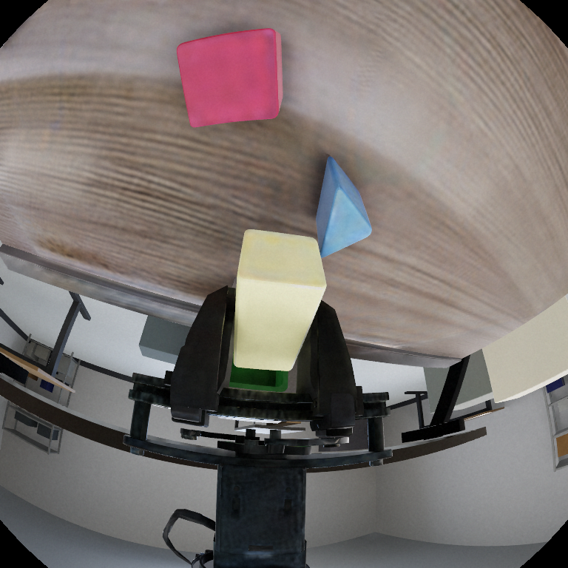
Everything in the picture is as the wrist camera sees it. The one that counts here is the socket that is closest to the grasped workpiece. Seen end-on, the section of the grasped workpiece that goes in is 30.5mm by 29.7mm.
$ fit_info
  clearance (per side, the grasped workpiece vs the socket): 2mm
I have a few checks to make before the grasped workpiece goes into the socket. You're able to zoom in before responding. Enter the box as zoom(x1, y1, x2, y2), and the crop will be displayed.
zoom(160, 200, 400, 440)
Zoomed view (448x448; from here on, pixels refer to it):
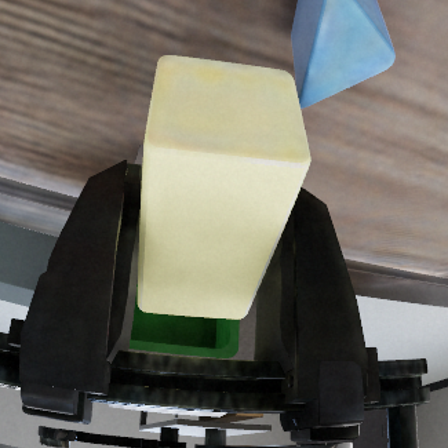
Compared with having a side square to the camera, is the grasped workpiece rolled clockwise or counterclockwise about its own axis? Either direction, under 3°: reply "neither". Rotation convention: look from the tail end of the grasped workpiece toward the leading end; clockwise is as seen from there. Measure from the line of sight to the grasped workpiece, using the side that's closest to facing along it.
Counterclockwise
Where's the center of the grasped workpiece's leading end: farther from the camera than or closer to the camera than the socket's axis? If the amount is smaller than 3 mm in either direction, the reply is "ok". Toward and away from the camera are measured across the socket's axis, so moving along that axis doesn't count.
ok
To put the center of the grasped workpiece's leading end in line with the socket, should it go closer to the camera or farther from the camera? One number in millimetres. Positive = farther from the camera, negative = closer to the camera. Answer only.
0.1
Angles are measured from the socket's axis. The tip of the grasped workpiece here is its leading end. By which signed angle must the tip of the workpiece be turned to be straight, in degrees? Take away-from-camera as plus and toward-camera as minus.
+9°
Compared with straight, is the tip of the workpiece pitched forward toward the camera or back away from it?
The tip is pitched forward toward the camera.
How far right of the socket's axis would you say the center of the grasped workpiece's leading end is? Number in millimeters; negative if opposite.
2.1
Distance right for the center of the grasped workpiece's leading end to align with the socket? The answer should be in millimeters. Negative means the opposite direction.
-2.1
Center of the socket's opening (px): (179, 293)
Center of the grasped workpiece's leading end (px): (193, 270)
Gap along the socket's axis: 21.6 mm
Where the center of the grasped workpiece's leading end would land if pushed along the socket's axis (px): (186, 295)
